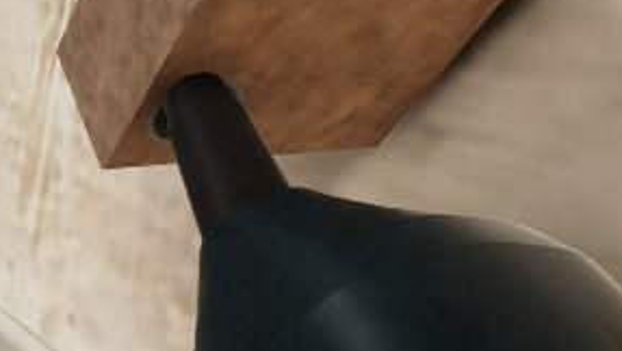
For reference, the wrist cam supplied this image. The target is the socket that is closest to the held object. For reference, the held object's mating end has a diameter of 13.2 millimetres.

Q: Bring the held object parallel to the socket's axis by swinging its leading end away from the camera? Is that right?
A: no
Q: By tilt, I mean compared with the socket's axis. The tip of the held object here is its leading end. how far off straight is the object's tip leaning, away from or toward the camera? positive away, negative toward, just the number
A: +6°
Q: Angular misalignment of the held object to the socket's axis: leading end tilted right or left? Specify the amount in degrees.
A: right, 1 degree
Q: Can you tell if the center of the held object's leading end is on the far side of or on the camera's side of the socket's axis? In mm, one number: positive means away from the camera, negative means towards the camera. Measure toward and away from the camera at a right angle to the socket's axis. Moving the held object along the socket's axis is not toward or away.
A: -6
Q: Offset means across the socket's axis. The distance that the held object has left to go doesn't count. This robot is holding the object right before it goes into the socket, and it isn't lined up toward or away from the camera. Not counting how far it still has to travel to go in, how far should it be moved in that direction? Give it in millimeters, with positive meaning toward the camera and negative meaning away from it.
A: -6 mm
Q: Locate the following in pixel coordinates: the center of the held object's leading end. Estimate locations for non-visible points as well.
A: x=194, y=93
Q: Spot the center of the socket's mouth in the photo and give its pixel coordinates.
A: x=195, y=112
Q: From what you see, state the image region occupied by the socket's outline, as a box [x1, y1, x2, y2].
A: [152, 83, 237, 140]
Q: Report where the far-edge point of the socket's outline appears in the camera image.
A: x=205, y=133
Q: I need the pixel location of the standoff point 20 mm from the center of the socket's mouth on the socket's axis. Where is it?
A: x=243, y=217
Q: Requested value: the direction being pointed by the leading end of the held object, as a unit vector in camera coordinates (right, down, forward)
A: [-0.28, -0.71, 0.64]
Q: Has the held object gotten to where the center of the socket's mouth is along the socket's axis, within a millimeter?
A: yes
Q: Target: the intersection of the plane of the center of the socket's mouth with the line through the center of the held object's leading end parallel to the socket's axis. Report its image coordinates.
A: x=192, y=91
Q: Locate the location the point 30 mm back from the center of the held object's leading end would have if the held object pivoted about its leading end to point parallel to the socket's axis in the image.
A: x=272, y=260
